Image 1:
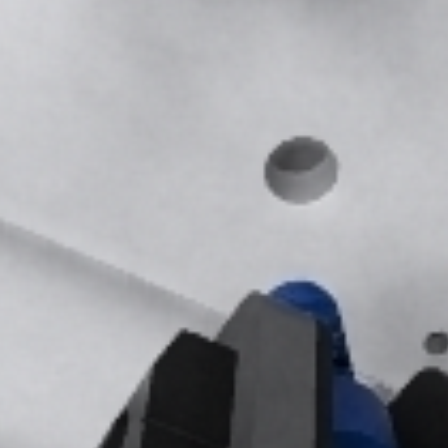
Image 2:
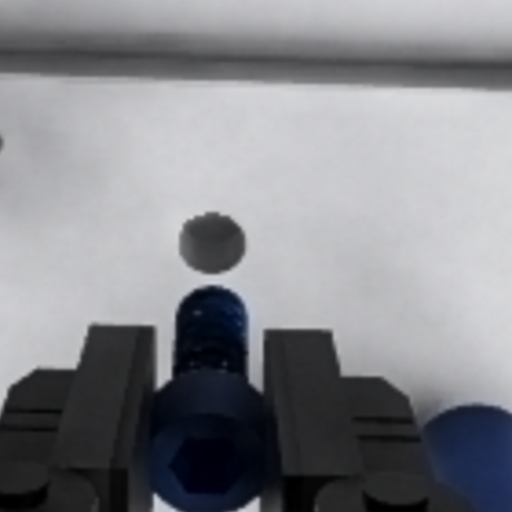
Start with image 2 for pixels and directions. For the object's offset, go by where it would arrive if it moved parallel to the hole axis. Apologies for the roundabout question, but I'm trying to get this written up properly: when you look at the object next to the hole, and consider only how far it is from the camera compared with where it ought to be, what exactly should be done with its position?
Move it farther from the camera

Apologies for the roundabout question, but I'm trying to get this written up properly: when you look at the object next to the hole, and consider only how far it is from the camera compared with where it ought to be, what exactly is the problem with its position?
It's too close to the camera
